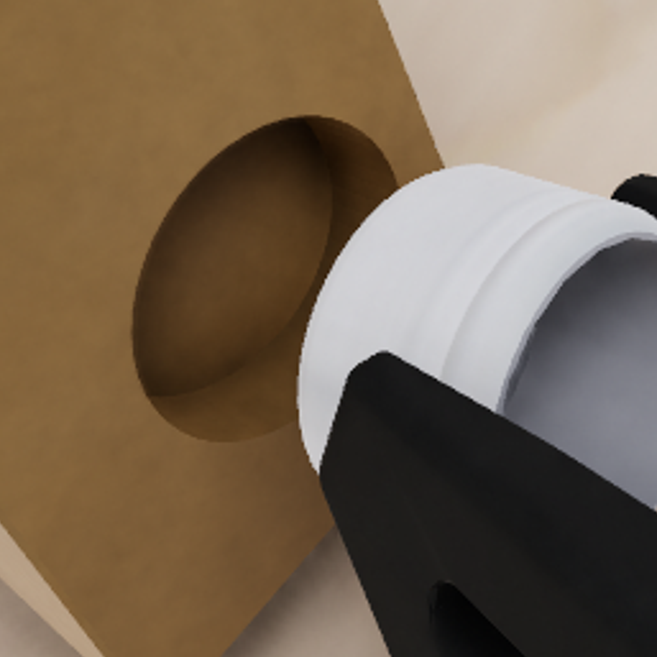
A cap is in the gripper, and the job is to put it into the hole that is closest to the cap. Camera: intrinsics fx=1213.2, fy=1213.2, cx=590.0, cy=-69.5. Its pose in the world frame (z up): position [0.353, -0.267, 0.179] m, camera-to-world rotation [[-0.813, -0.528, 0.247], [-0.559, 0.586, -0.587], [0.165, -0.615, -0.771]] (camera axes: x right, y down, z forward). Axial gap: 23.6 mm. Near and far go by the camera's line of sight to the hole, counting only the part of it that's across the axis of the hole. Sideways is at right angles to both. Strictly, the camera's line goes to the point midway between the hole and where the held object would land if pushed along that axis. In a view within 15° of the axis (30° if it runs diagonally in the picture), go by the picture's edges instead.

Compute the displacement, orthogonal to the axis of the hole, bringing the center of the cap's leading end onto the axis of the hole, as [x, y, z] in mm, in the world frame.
[-1.4, 0.2, -2.3]
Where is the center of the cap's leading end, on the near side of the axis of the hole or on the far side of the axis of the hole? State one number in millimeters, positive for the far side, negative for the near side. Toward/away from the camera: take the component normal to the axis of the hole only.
-2
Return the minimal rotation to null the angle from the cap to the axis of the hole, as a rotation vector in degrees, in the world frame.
[-1, -3, -1]
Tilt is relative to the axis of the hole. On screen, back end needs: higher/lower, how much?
Lower, 2°
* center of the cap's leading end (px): x=427, y=331
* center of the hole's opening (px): x=281, y=276
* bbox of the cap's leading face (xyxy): [288, 163, 538, 507]
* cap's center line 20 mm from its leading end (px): x=592, y=400
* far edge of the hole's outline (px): x=379, y=323
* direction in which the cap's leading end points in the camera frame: [-0.78, -0.08, 0.62]
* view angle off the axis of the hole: 44 deg
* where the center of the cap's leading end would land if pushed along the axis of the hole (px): x=272, y=258
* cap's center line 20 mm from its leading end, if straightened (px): x=593, y=410
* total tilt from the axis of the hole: 3 deg
